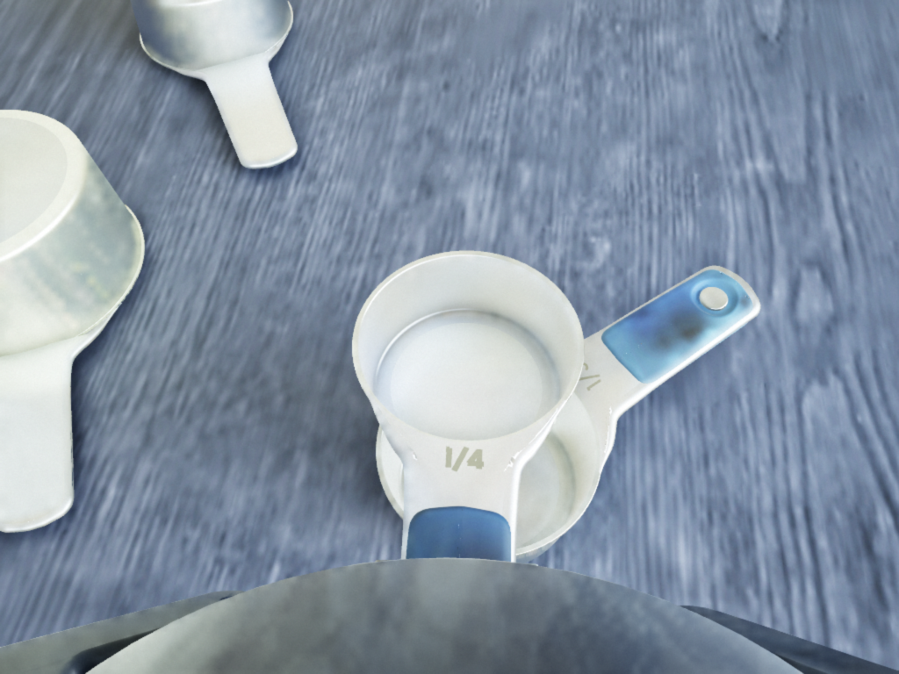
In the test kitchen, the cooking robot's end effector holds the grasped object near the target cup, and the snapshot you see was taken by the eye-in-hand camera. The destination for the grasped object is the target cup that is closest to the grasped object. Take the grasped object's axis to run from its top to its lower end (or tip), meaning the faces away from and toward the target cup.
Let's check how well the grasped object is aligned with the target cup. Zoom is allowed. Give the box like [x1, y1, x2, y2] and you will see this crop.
[200, 210, 640, 650]
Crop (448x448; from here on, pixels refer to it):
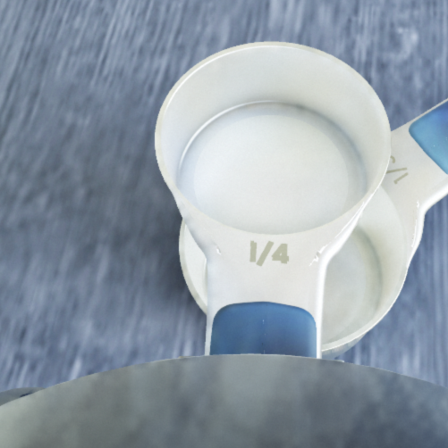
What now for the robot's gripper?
Shift the grasped object 7.1 mm right and 12.7 mm closer to the camera. Then guide it straight in.
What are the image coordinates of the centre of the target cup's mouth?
[293, 238]
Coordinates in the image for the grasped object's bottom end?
[271, 180]
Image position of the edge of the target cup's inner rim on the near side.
[291, 348]
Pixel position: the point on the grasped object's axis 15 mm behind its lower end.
[272, 152]
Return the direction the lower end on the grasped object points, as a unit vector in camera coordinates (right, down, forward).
[0.00, 0.55, 0.84]
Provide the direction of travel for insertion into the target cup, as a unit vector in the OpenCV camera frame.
[0.02, 0.53, 0.85]
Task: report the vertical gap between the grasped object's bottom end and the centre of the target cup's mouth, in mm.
11.4
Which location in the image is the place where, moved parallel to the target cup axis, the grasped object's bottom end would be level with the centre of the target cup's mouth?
[270, 198]
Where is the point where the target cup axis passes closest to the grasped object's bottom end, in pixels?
[295, 221]
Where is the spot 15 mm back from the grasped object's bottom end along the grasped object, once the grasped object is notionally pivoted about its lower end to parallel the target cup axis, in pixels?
[271, 153]
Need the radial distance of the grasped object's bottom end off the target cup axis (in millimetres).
14.5
